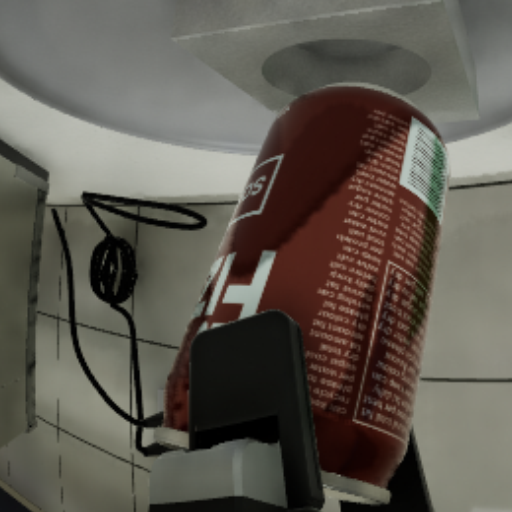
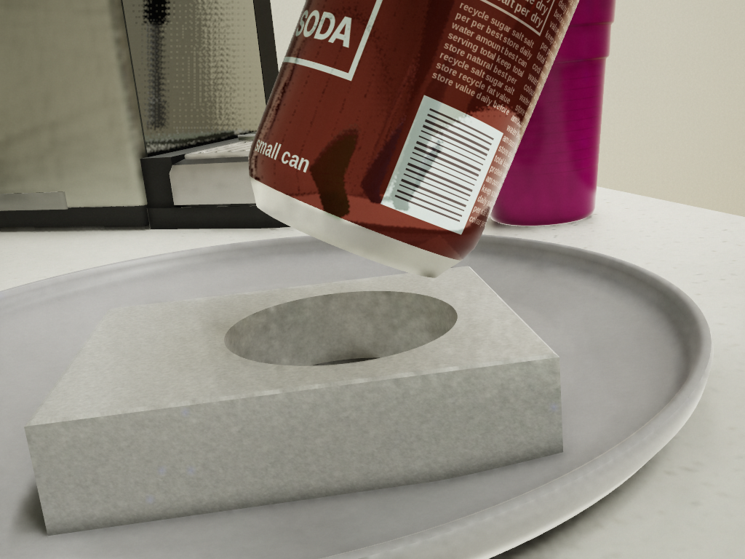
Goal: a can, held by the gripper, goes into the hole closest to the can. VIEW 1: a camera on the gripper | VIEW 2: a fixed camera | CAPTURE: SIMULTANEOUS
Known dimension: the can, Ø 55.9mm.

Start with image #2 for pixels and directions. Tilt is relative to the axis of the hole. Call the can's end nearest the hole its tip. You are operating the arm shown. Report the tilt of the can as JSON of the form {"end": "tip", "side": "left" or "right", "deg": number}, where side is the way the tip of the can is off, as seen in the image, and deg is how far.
{"end": "tip", "side": "left", "deg": 28}
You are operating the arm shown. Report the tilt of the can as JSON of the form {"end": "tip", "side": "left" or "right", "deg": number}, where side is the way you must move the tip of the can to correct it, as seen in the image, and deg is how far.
{"end": "tip", "side": "right", "deg": 28}
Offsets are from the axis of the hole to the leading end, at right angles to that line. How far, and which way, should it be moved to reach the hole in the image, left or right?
3.5 mm left
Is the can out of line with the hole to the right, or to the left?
right
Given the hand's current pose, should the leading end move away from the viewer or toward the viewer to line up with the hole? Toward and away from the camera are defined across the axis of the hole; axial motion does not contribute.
Away
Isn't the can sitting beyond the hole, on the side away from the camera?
No
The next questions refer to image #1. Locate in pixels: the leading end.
x=364, y=134
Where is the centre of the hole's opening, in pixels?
x=346, y=75
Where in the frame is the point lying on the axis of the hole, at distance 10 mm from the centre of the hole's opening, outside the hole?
x=346, y=103
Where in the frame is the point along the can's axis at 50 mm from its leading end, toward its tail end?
x=326, y=274
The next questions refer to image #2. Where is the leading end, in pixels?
x=346, y=241
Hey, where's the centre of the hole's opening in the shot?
x=340, y=323
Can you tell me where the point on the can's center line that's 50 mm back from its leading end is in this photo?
x=429, y=34
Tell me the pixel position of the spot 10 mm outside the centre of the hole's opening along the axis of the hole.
x=336, y=284
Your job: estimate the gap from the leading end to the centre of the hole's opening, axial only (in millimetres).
21.8 mm
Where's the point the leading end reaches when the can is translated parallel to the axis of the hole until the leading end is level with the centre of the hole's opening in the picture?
x=356, y=331
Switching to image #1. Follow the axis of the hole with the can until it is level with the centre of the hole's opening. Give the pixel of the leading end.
x=365, y=69
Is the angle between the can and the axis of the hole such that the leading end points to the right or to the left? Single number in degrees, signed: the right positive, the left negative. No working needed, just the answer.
12
